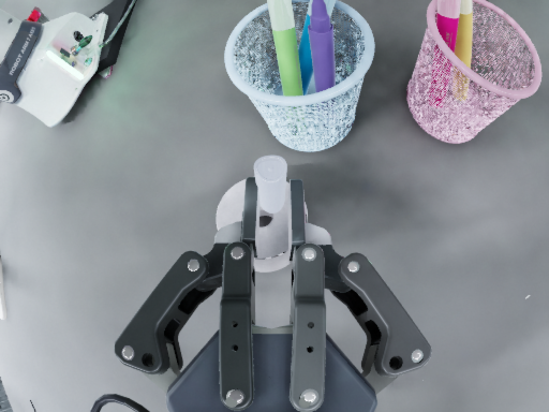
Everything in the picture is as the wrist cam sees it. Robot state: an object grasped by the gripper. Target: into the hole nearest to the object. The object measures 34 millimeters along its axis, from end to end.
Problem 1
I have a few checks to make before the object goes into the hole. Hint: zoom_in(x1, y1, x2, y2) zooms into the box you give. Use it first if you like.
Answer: zoom_in(210, 120, 320, 230)
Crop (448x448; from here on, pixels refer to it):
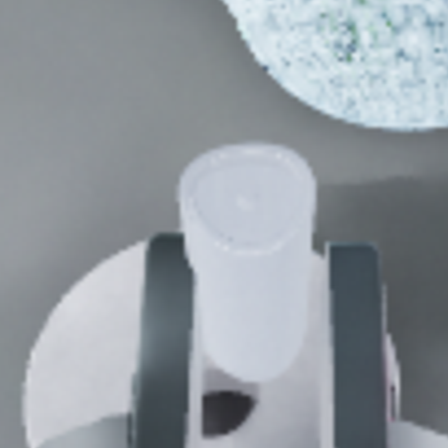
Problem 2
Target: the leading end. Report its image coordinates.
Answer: (252, 331)
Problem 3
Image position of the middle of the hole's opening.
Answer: (209, 384)
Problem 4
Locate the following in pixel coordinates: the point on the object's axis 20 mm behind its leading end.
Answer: (250, 258)
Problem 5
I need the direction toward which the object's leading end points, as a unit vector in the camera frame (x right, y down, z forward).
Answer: [0.01, 0.43, 0.90]
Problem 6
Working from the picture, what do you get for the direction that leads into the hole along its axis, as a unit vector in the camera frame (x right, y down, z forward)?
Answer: [0.04, 0.45, 0.89]
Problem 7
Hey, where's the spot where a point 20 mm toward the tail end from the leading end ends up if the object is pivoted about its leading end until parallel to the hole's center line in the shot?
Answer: (245, 255)
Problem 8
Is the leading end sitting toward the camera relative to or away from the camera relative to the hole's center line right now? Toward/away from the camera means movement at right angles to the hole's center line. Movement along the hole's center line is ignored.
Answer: Toward
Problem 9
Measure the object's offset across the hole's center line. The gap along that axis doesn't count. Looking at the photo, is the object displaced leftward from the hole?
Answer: No
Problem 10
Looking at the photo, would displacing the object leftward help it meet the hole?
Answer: Yes
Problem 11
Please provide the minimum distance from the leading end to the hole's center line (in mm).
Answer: 8 mm
